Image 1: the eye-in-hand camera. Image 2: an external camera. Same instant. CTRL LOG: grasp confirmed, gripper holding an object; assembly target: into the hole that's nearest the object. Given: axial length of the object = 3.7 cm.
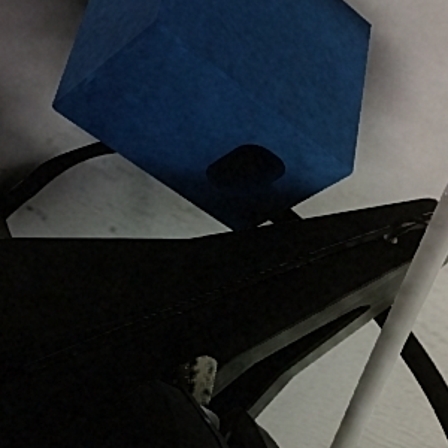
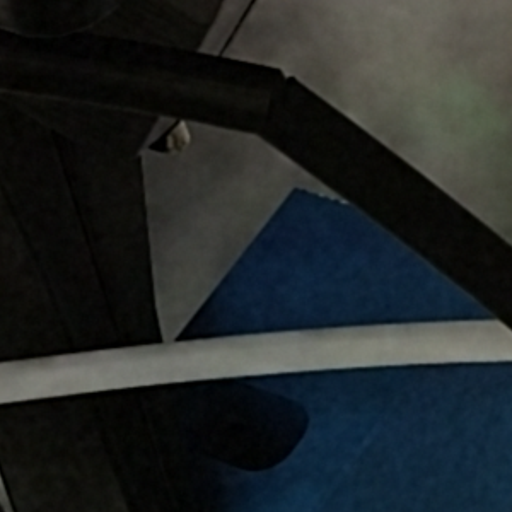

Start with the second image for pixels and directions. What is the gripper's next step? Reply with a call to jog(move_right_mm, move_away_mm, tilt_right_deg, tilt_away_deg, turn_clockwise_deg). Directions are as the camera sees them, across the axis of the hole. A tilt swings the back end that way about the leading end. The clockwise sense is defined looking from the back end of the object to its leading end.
jog(-2.5, -0.9, 0, 0, 0)
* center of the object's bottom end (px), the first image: (190, 367)
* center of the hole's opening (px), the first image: (245, 171)
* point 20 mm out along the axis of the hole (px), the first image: (220, 293)
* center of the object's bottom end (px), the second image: (145, 134)
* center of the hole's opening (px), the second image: (242, 425)
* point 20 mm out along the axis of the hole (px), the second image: (168, 264)
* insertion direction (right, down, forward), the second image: [0.26, 0.62, 0.74]
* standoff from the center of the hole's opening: 32.4 mm
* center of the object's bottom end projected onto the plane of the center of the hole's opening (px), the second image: (266, 405)
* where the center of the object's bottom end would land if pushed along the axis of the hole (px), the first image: (234, 158)
